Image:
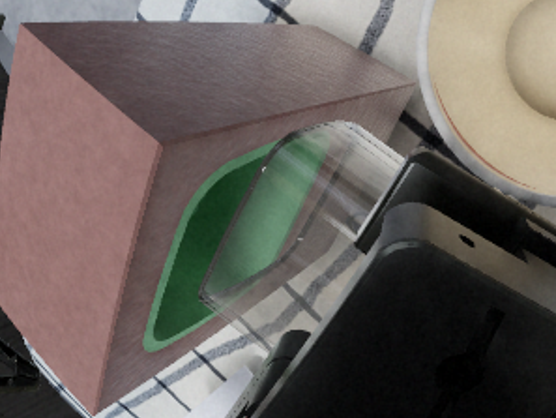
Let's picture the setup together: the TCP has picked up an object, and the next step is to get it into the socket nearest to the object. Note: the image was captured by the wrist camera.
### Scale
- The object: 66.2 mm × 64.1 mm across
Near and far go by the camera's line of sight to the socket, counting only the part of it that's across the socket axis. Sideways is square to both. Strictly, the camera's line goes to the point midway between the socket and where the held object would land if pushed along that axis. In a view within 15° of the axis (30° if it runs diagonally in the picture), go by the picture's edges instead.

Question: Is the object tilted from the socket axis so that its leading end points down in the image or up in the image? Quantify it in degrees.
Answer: Up, 1°

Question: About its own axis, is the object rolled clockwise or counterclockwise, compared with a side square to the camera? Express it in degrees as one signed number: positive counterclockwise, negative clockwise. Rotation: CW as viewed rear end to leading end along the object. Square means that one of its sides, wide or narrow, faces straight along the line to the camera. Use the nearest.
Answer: 26

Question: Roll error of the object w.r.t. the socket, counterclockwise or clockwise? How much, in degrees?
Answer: Clockwise, 7°

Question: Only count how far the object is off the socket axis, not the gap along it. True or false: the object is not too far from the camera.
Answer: False

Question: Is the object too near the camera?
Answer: No

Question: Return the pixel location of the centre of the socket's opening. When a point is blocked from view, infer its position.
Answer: (241, 241)

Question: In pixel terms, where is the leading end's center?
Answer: (283, 209)

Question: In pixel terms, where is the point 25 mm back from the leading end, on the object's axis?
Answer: (345, 255)

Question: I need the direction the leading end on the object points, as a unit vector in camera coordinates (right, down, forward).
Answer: [-0.79, -0.53, 0.32]

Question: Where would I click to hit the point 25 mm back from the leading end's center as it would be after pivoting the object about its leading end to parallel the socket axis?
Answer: (346, 254)

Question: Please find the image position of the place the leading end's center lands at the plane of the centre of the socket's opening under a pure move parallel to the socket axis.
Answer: (275, 203)
